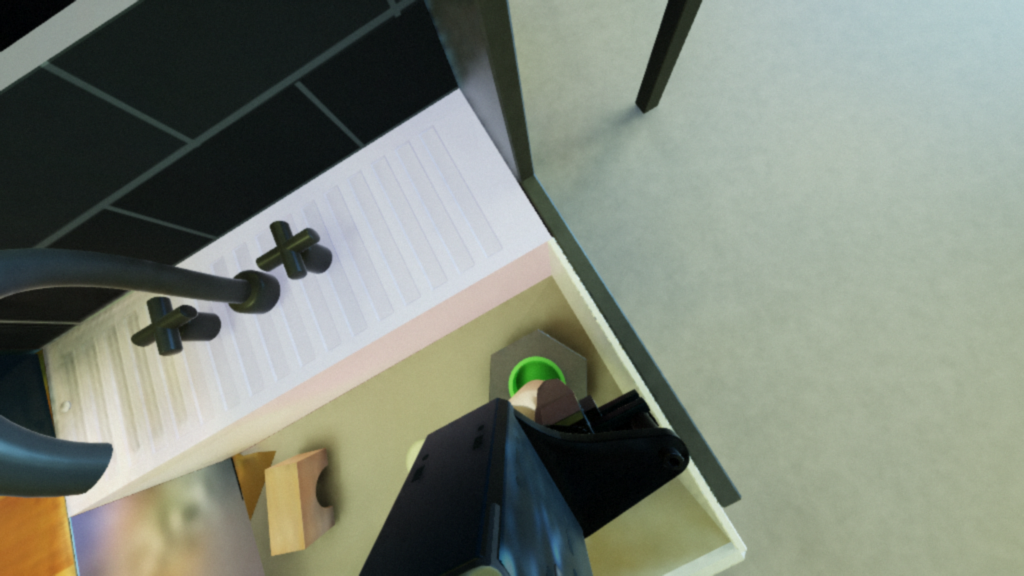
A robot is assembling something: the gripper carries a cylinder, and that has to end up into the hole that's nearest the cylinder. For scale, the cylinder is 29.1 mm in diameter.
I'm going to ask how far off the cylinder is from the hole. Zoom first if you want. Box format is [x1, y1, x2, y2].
[460, 330, 620, 490]
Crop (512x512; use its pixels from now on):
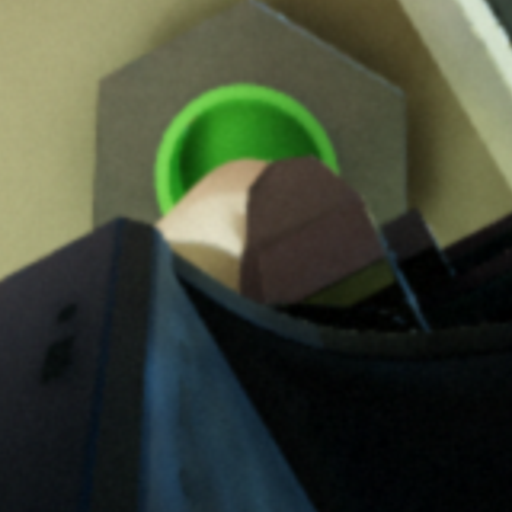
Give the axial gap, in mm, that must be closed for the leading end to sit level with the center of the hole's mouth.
Can't tell exactly from nearly end-on: roughly 0 to 18 mm. A look from the side would settle it.
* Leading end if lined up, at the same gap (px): [244, 180]
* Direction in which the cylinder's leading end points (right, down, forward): [0.18, 0.18, 0.97]
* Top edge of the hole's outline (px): [244, 98]
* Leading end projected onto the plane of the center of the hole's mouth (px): [251, 226]
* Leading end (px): [251, 228]
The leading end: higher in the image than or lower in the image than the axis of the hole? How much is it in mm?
Lower, 10 mm
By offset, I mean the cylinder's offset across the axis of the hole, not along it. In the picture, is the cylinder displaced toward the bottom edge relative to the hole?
Yes
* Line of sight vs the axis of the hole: 10 degrees
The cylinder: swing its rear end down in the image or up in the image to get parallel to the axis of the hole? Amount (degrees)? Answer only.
Down, 1 degree
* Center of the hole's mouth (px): [245, 178]
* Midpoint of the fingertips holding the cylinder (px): [195, 254]
